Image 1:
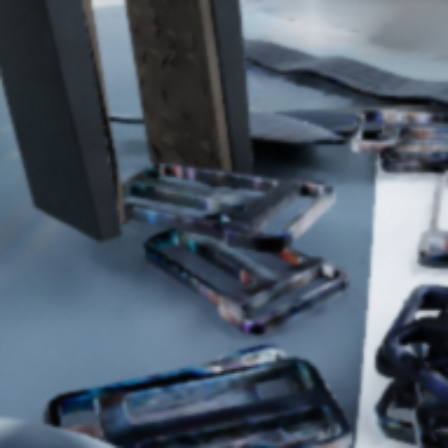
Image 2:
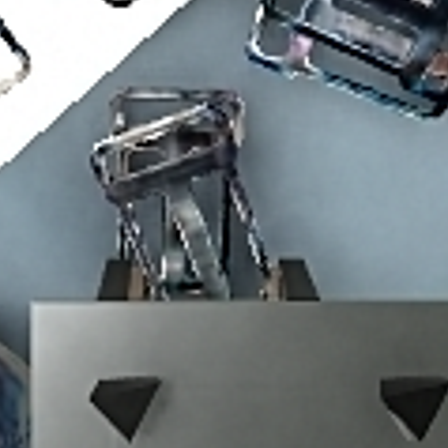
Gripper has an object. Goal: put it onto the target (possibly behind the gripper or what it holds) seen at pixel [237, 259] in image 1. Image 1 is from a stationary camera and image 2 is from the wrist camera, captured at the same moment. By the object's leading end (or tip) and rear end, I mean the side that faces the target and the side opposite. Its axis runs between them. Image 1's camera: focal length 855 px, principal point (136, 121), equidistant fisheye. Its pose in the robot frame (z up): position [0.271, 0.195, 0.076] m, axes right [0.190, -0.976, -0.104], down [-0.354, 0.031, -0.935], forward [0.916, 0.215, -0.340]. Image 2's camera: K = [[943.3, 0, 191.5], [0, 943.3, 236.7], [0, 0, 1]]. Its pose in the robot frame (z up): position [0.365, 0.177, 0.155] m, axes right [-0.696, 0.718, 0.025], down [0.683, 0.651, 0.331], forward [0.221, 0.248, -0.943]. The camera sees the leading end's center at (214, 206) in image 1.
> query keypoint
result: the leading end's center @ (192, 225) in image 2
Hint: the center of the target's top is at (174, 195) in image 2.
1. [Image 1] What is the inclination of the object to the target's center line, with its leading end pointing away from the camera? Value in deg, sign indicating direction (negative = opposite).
-1.3
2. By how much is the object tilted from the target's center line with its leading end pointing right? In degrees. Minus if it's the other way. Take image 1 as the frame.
+0.8
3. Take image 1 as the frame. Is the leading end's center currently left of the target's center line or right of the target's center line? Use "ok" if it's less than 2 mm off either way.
Left
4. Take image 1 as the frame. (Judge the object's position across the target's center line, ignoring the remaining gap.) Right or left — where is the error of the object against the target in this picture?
Left
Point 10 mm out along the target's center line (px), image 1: (234, 207)
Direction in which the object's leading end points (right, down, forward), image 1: [0.12, 0.94, 0.32]
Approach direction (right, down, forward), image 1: [0.10, 0.93, 0.34]
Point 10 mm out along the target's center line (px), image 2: (175, 213)
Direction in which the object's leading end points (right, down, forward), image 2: [-0.02, -0.36, 0.93]
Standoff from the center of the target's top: 10 mm
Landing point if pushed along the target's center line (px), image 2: (191, 206)
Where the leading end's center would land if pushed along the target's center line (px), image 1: (218, 260)
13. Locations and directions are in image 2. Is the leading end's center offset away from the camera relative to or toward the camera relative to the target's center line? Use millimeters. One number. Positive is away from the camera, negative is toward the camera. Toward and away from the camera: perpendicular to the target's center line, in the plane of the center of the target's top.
+2
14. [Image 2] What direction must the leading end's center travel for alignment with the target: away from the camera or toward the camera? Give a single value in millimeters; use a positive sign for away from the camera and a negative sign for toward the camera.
-2
